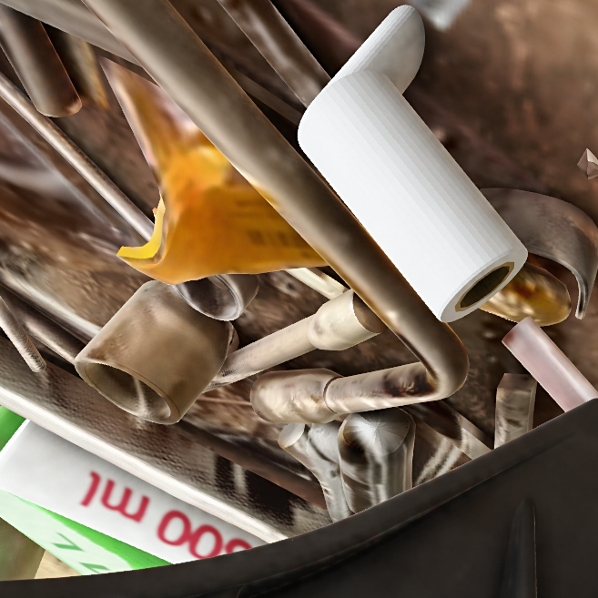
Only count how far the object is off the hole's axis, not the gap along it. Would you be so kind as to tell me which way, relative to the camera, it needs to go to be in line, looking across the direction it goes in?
Toward the camera
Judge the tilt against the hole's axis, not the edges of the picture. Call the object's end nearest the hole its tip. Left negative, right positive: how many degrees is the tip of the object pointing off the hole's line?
-3°
